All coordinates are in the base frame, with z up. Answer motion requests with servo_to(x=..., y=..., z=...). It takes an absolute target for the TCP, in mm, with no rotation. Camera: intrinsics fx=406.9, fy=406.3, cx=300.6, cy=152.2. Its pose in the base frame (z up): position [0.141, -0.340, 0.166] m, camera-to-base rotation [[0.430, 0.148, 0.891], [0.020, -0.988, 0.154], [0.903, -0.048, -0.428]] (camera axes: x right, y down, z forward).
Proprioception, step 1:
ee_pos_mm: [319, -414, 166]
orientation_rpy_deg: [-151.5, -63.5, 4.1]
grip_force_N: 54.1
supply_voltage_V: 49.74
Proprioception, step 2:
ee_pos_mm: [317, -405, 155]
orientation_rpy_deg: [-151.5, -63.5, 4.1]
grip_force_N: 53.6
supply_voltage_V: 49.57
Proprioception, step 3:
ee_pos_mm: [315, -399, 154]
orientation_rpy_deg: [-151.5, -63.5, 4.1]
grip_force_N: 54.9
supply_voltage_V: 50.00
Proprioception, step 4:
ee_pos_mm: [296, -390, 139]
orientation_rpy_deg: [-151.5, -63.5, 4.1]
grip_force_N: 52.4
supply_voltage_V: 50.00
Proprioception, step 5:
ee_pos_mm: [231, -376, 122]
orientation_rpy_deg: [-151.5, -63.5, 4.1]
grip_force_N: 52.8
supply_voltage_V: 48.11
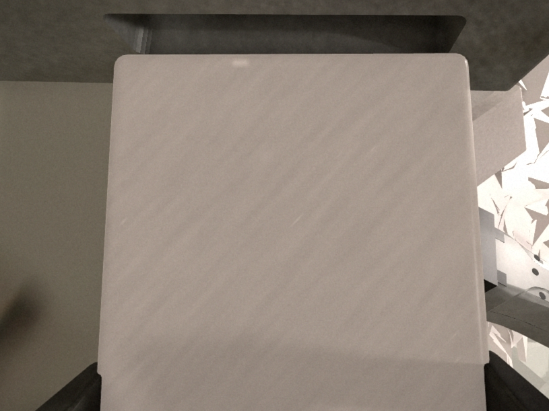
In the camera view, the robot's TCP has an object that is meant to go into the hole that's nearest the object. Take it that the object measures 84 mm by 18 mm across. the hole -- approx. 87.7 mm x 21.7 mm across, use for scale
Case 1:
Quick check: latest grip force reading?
52.8 N
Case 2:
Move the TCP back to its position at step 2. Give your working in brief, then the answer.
Now at [231, -376, 122]
Move by [86, -29, 33]
x: 231 + 86 = 317
y: -376 - 29 = -405
z: 122 + 33 = 155
=> servo_to(x=317, y=-405, z=155)
